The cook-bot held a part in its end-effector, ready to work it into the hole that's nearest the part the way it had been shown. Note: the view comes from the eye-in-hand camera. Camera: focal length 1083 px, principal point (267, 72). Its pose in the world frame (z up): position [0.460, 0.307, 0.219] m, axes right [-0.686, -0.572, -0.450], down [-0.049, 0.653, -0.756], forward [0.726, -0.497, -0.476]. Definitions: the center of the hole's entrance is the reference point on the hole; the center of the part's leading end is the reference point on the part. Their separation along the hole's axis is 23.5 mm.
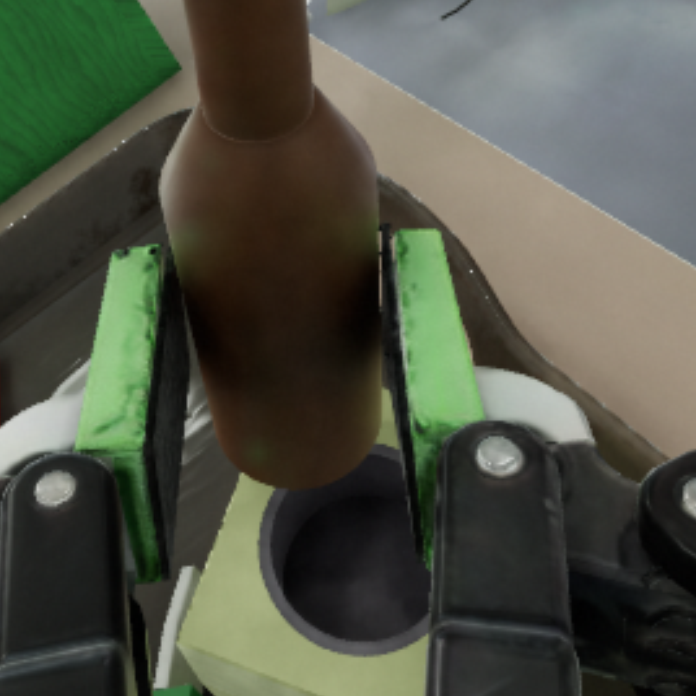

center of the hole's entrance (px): (360, 542)
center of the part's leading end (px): (297, 408)
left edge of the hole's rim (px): (271, 560)
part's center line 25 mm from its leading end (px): (286, 322)
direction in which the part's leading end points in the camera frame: [0.08, 0.73, 0.68]
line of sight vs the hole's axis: 19°
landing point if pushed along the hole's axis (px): (309, 465)
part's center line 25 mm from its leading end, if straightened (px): (281, 335)
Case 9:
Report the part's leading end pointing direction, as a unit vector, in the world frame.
[0.40, 0.09, -0.91]
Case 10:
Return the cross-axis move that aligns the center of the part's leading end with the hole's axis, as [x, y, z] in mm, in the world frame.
[-13.4, 6.5, -6.3]
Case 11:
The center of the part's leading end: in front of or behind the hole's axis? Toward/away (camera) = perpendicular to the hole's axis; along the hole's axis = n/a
behind
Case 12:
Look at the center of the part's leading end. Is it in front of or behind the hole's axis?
behind
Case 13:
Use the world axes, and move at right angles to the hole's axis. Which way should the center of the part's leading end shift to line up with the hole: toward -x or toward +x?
-x
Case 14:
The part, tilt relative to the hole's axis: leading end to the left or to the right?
left
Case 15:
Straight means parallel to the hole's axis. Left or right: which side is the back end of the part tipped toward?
Right
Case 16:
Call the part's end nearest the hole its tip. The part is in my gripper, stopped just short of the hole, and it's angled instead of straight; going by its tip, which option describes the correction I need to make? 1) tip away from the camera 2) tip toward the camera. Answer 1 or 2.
1
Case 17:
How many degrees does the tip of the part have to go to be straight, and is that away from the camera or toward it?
4°, away from the camera
